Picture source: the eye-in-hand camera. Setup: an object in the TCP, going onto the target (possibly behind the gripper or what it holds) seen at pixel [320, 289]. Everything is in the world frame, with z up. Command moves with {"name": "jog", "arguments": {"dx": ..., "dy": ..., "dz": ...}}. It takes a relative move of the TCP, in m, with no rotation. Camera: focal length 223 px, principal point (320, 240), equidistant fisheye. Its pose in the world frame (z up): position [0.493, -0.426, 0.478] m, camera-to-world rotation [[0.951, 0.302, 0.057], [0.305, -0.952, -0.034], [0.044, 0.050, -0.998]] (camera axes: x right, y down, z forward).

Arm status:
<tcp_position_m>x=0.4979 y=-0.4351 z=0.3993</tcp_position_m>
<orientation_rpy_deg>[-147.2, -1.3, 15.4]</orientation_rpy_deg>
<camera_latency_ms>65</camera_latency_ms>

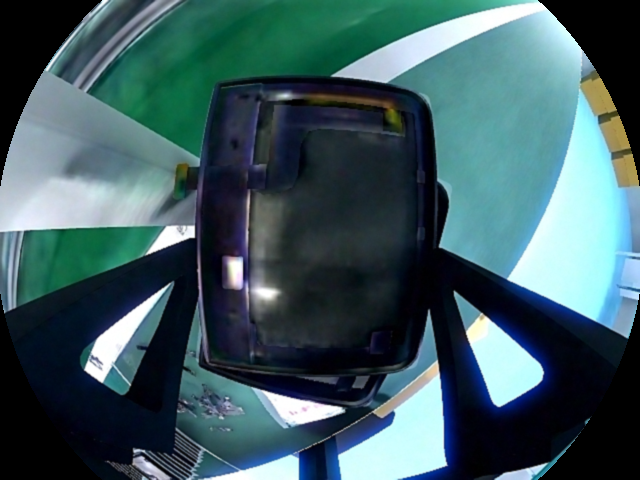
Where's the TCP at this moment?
x=0.4979 y=-0.4351 z=0.3993
